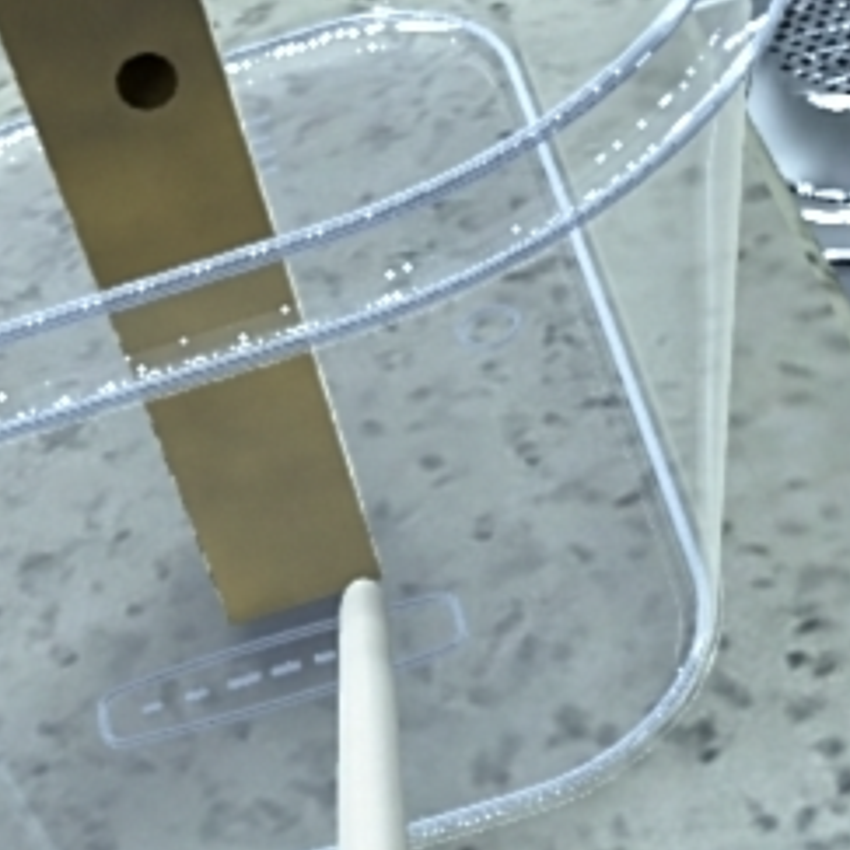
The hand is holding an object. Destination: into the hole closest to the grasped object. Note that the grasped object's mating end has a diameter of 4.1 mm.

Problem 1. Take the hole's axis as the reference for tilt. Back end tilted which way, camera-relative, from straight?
Toward the camera.
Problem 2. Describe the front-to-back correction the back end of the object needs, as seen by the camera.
Leaning away from the camera
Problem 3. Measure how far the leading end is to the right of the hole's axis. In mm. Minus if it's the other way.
6.4
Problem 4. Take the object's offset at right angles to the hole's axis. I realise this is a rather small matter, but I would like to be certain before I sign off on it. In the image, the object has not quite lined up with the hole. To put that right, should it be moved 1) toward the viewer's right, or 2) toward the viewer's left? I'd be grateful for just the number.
2
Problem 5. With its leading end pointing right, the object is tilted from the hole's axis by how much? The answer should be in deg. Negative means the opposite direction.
8
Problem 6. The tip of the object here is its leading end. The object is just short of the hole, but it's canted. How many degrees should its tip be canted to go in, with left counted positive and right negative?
+8°
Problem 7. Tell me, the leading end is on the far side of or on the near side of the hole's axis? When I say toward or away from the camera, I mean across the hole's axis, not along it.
far side
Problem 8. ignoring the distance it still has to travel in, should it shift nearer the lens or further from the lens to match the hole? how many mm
nearer the lens, 10.6 mm
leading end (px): (363, 590)
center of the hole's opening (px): (146, 81)
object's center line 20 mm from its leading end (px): (369, 744)
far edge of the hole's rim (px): (154, 109)
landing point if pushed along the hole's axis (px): (241, 164)
